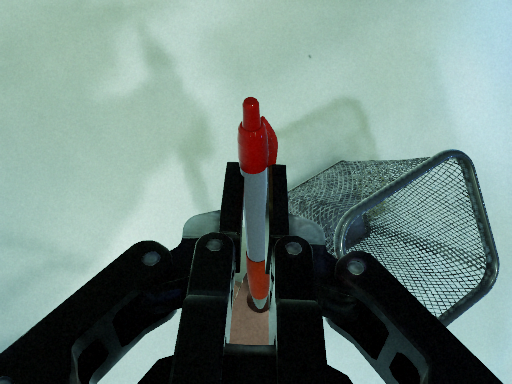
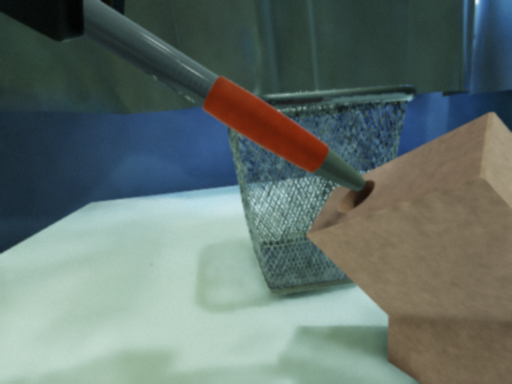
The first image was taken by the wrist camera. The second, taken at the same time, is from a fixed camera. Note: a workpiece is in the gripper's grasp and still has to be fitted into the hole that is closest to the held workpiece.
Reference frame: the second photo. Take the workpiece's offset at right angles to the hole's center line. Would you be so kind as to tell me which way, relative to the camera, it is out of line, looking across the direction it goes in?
Toward the camera
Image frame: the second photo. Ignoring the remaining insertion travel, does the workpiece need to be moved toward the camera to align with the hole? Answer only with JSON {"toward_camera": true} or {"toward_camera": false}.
{"toward_camera": false}
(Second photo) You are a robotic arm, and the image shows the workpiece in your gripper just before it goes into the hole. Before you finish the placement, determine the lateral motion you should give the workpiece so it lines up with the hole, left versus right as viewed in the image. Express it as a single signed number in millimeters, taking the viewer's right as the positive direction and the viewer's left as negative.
-4 mm
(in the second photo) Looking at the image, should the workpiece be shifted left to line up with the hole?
Yes
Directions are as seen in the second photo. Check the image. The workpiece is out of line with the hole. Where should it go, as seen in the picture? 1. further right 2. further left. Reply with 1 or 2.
2
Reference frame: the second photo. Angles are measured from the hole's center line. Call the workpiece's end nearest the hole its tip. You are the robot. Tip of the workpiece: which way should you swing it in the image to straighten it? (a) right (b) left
b
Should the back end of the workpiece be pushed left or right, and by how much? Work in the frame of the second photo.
Right, 13°
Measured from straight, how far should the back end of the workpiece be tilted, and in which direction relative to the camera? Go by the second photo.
8°, away from the camera
